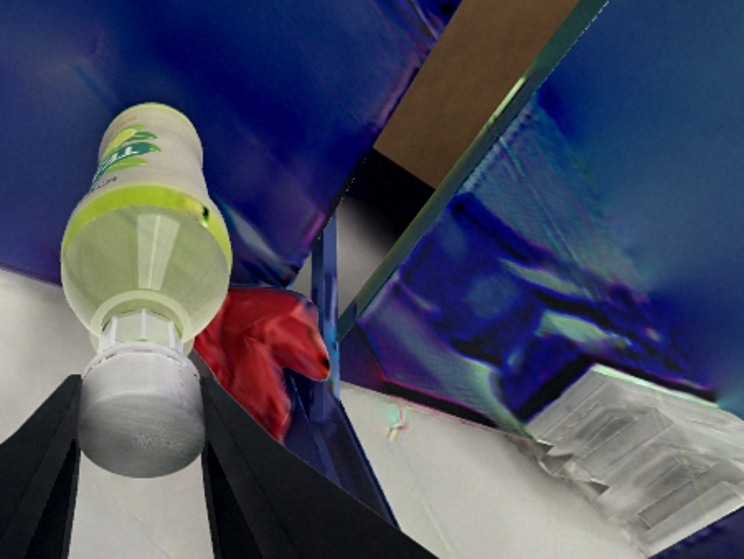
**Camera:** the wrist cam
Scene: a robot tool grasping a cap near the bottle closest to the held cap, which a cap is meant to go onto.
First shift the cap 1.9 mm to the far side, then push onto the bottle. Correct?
Yes. It's already straight, so go ahead.
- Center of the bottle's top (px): (140, 369)
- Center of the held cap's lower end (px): (141, 386)
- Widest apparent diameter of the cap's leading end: 119 px
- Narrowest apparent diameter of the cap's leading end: 86 px
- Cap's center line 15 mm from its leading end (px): (140, 436)
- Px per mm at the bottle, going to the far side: 2.7
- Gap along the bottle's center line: 8.1 mm
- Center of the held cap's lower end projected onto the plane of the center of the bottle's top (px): (141, 364)
